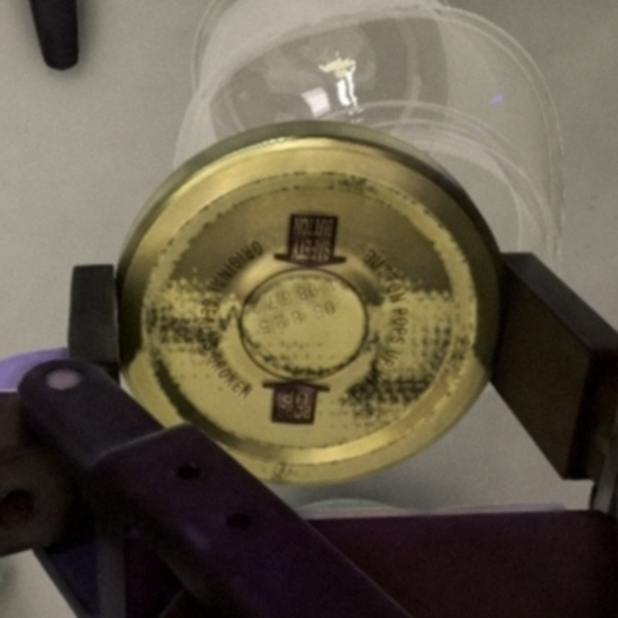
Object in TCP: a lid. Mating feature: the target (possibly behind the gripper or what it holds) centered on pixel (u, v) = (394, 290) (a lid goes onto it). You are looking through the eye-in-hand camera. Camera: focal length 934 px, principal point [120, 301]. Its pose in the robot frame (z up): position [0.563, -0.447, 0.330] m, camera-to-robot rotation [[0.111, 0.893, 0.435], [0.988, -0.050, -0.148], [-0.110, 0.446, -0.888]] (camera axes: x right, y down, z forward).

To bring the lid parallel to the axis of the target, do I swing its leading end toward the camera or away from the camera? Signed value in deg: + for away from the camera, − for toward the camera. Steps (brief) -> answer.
Leading end at [300, 303]
10 mm back along its center line: [305, 329]
If it were straight, that would be at [304, 330]
The difference has a component of 0.9 px toward the camera
At about 5.25 px/mm, that's 0.9 / 5.25 = 0.2 mm
Its back end leans asin(0.2 / 10) = 1° that way, so its leading end points away from the camera
So: -1
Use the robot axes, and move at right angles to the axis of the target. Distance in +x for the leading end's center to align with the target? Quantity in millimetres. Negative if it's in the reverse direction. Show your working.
Move right ≈ 16.4 mm, along [-0.20, 0.98, 0.00]
Move away from the camera ≈ 5.0 mm, along [0.98, 0.20, 0.00]
x: 16.4 × -0.2 + 5.0 × 0.98 = 1.6 mm
So: 1.6
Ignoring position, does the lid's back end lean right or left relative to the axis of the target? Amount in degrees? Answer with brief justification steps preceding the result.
Leading end at [300, 303]
10 mm back along its center line: [305, 329]
If it were straight, that would be at [304, 330]
The difference has a component of 1.1 px right
At about 6.04 px/mm, that's 1.1 / 6.04 = 0.2 mm
Its back end leans asin(0.2 / 10) = 1° that way, so its leading end points left
So: Right, 1°
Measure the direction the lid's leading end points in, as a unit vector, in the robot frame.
[0.02, -0.02, -1.00]
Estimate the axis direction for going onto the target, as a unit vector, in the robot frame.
[0.00, 0.00, -1.00]
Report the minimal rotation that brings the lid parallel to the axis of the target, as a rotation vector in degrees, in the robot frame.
[1, 1, 0]
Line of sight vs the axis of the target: 27°
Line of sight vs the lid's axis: 26°
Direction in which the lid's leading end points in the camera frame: [0.10, -0.43, 0.90]
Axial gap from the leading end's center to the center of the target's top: 6.9 mm
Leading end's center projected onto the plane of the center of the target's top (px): [298, 287]
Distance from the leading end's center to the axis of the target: 17.2 mm
